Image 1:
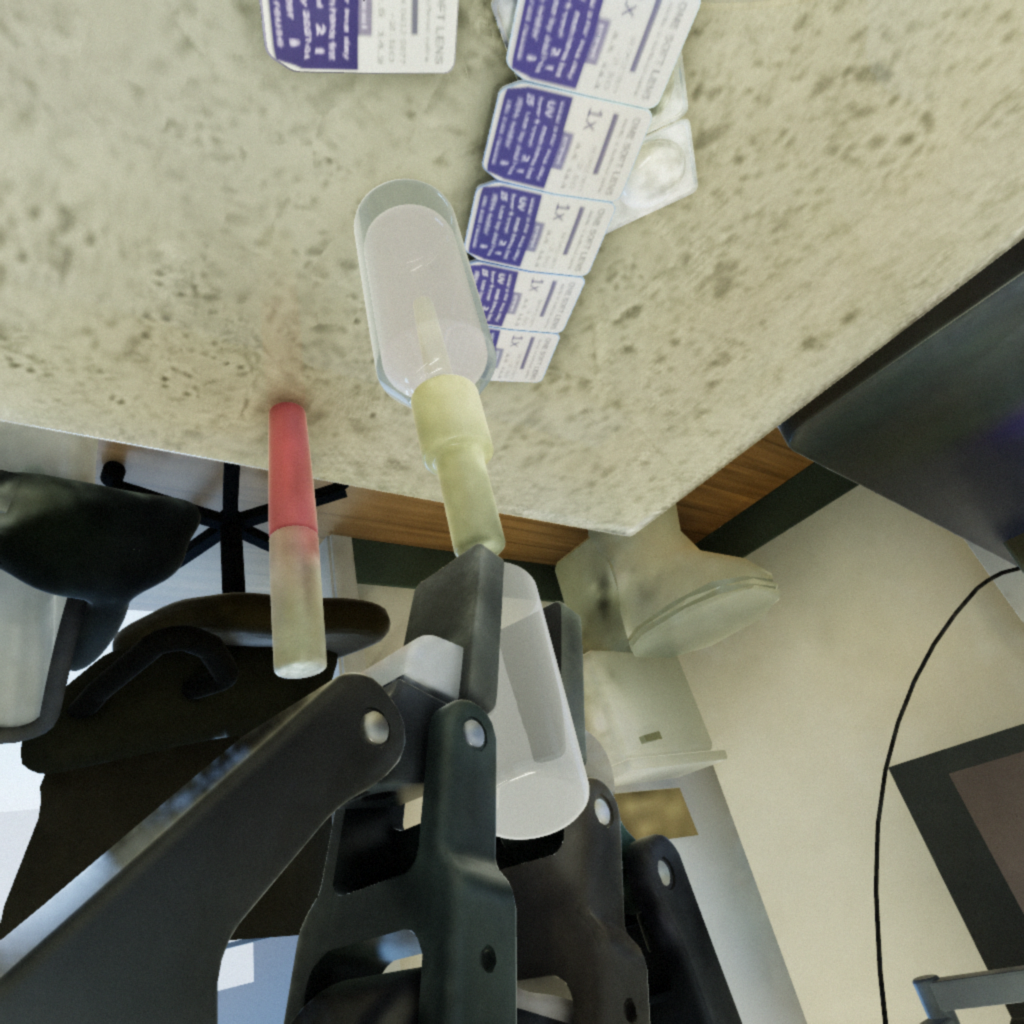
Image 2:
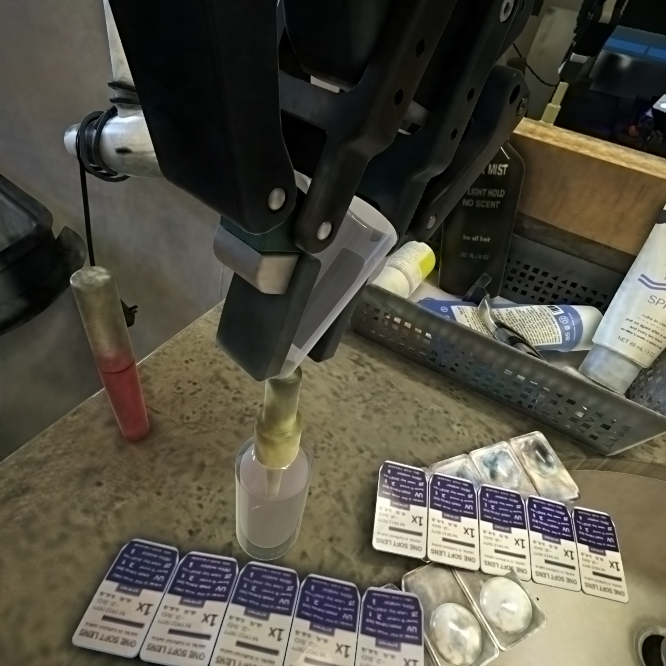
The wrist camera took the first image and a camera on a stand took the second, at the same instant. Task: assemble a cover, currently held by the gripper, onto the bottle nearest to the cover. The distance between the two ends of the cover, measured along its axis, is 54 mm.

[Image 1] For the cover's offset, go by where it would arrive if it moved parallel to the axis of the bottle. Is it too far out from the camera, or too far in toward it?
Too far out from the camera, 6.4 mm.
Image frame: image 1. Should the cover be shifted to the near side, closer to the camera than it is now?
Yes
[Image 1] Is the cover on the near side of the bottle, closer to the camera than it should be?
No
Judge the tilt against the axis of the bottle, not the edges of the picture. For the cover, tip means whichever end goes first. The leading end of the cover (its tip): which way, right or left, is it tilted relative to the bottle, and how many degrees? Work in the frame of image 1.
Right, 2°
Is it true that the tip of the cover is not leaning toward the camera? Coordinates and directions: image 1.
Yes
